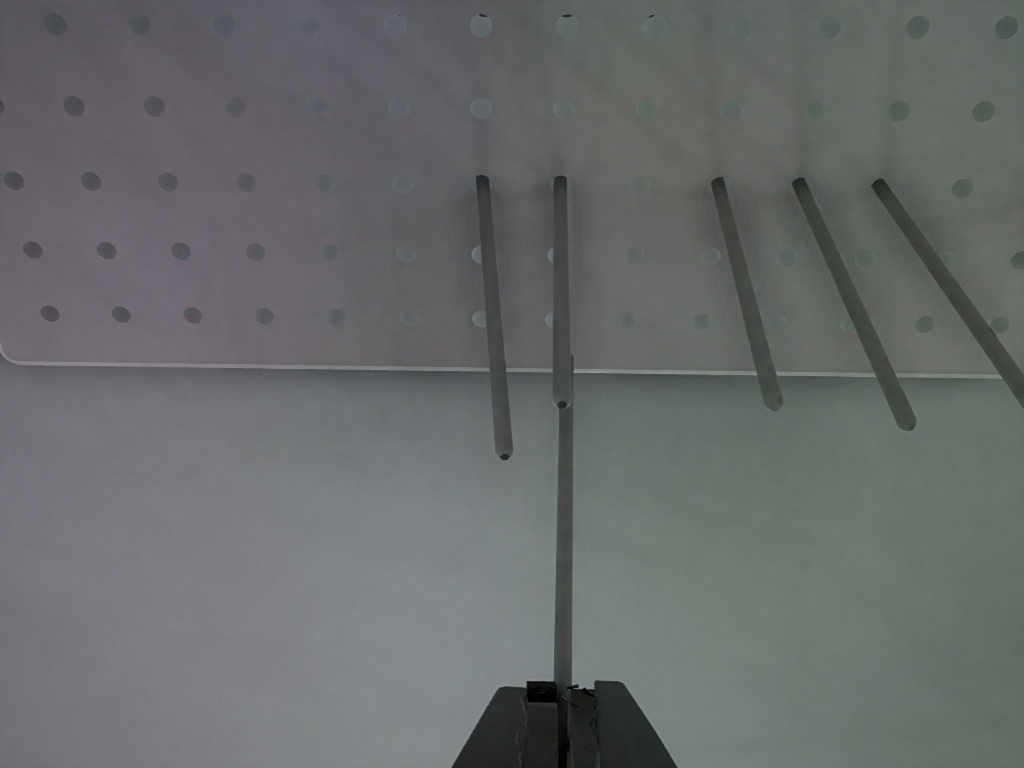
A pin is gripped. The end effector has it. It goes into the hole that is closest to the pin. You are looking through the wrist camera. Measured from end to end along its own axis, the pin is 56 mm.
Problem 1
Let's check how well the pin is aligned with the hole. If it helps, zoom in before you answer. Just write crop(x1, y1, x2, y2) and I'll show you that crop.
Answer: crop(390, 240, 710, 560)
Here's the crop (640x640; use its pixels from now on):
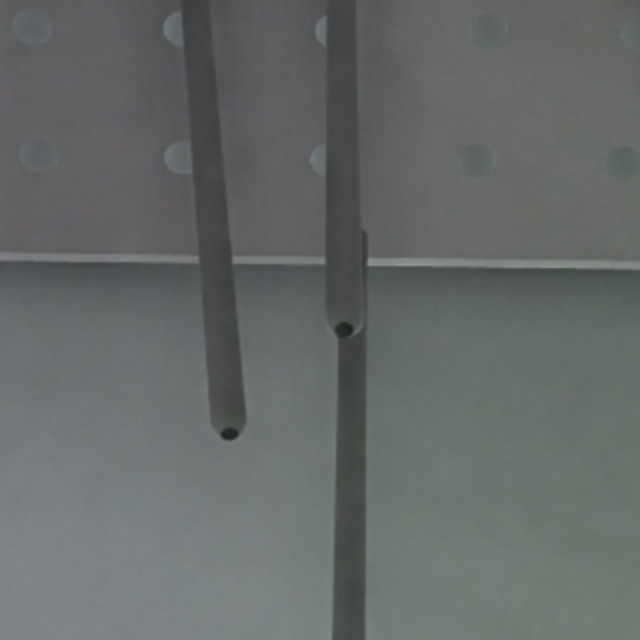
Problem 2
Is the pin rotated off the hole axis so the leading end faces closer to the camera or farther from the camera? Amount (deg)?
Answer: 8 degrees closer
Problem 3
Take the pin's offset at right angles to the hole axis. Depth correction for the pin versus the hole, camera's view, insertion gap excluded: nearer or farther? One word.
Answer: farther
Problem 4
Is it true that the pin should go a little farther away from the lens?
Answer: Yes
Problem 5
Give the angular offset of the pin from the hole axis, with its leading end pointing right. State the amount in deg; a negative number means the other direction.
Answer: 1
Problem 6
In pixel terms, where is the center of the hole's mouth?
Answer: [329, 159]
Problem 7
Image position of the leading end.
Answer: [354, 230]
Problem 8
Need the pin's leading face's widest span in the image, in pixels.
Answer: 27
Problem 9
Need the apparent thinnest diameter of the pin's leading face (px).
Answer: 21
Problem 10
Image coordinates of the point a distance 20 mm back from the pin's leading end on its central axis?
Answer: [351, 466]
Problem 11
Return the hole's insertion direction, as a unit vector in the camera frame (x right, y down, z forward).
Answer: [0.03, -0.56, 0.83]
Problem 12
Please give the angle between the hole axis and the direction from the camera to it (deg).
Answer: 31
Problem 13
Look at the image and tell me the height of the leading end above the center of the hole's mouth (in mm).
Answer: 12.6
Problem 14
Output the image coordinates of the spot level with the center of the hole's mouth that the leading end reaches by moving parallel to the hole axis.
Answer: [352, 129]
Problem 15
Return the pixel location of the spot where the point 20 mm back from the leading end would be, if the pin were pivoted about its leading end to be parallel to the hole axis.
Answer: [357, 430]
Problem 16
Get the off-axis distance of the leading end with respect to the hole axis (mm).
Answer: 2.8
